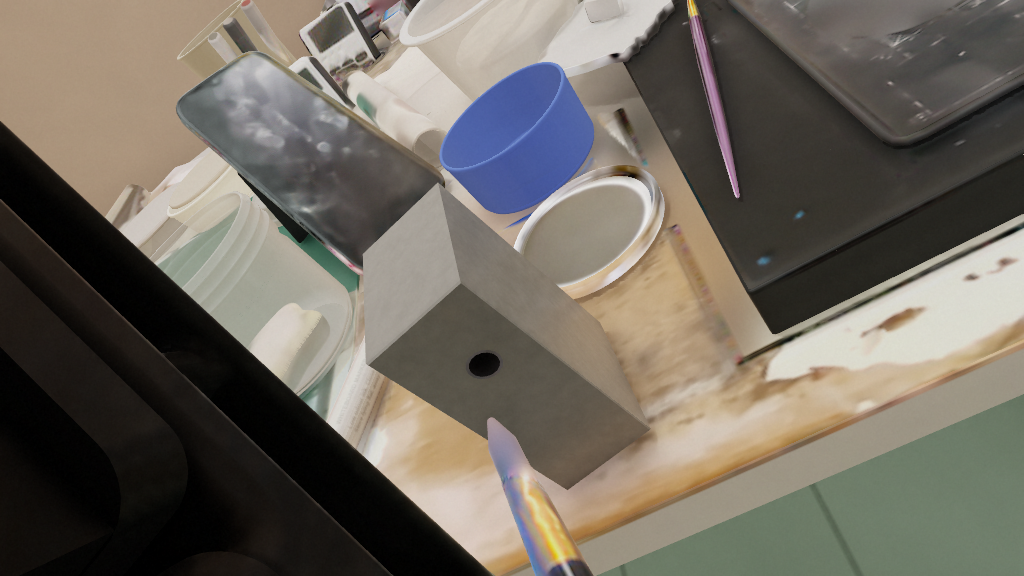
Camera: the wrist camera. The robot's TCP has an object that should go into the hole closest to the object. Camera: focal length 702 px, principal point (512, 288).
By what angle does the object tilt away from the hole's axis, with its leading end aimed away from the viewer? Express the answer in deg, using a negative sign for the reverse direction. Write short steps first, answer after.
If it were straight, the object would be seen about 46° from end-on
It's seen about 36° from end-on
Its rear end leans 46 - 36 = 10° toward the viewer, so its leading end points away from the viewer
Answer: 10

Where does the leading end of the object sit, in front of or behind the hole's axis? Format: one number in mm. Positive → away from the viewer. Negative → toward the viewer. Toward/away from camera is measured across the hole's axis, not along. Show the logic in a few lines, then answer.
Leading end at (491, 421), hole at (484, 364)
Gap along the axis ≈ 28.0 mm
Pushed straight in, it lands at (474, 345)
Its miss has a component of 21.4 px toward the viewer
Scale that way ≈ 2.84 px/mm
Offset = 21.4 / 2.84 = 7.5 mm
Answer: -7.5

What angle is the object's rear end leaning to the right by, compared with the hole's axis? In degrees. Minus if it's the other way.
7

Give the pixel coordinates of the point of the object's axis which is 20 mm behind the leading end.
(515, 473)

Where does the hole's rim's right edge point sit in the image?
(500, 361)

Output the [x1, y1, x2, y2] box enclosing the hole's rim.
[468, 352, 499, 376]

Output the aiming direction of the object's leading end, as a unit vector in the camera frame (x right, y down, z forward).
[-0.28, -0.37, 0.89]

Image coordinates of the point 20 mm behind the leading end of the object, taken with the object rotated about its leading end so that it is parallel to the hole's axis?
(506, 489)
